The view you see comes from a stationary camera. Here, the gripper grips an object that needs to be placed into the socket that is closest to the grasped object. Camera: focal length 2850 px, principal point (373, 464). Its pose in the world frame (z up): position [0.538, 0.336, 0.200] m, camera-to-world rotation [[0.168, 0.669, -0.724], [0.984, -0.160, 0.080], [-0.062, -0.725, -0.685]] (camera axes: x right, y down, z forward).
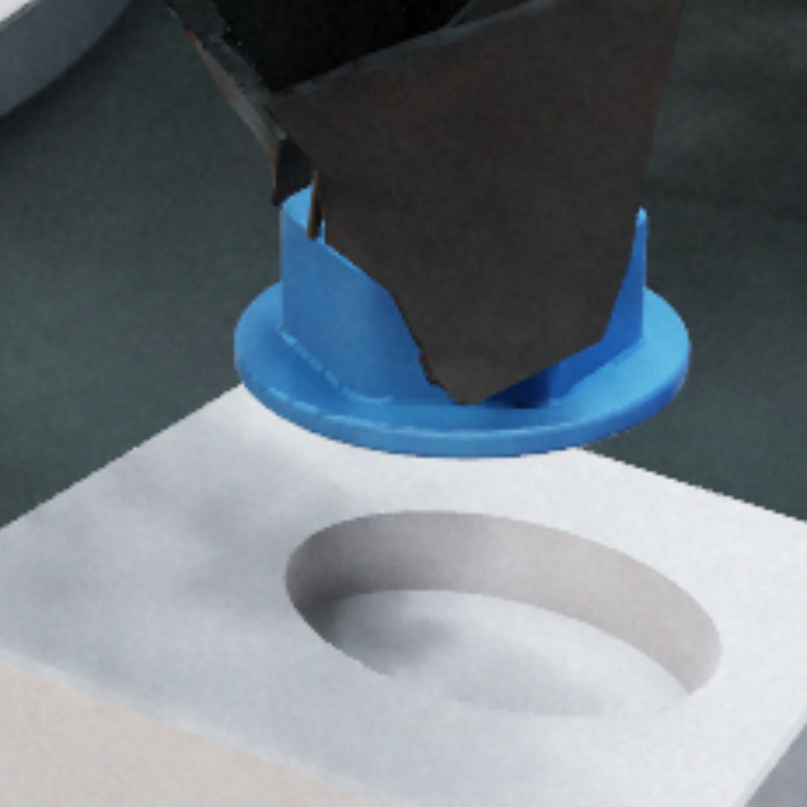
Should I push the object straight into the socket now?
Not yet. Tilt the object's rear end 8.7° to the right and 5.0° further from the camera, pivoting on its leading end. Shift the object 6.9 mm to the right and 4.0 mm further from the camera. Then guide it straight in.

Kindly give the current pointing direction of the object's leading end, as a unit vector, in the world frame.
[0.26, -0.11, -0.96]

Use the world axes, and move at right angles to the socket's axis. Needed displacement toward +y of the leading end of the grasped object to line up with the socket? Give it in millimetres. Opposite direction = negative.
7.4

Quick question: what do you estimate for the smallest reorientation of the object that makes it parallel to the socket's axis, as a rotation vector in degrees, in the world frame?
[-9, -3, -2]
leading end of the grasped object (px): (461, 360)
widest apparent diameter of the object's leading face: 453 px
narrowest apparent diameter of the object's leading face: 193 px
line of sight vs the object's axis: 64.9°
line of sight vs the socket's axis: 64.8°
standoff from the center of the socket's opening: 21.5 mm
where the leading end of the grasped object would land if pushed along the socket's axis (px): (413, 611)
